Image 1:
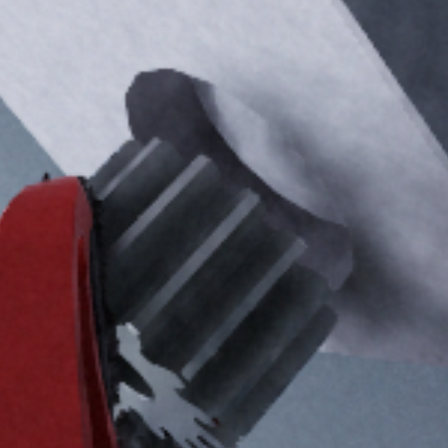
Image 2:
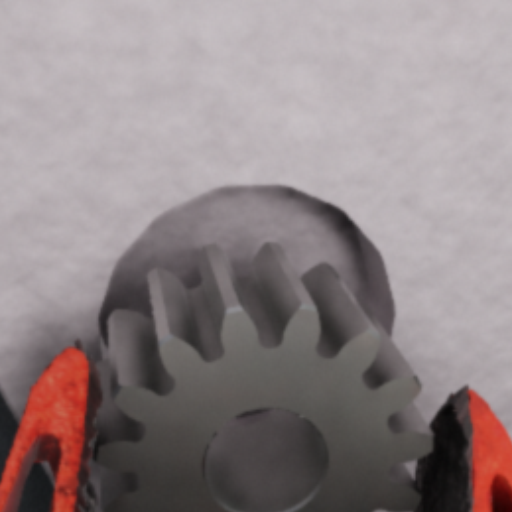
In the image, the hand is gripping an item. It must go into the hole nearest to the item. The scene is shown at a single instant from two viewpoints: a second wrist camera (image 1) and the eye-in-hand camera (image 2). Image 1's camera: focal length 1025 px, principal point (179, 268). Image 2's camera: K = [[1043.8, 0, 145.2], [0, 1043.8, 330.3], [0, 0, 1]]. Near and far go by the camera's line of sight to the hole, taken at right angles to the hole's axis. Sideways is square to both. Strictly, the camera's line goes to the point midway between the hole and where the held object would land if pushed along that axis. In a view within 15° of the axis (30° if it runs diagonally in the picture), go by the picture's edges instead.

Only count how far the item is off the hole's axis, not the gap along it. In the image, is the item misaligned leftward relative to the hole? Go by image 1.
No

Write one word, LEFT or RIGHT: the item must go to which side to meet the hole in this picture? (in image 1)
LEFT

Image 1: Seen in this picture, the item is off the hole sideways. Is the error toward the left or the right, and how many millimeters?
Toward the right, 5 mm
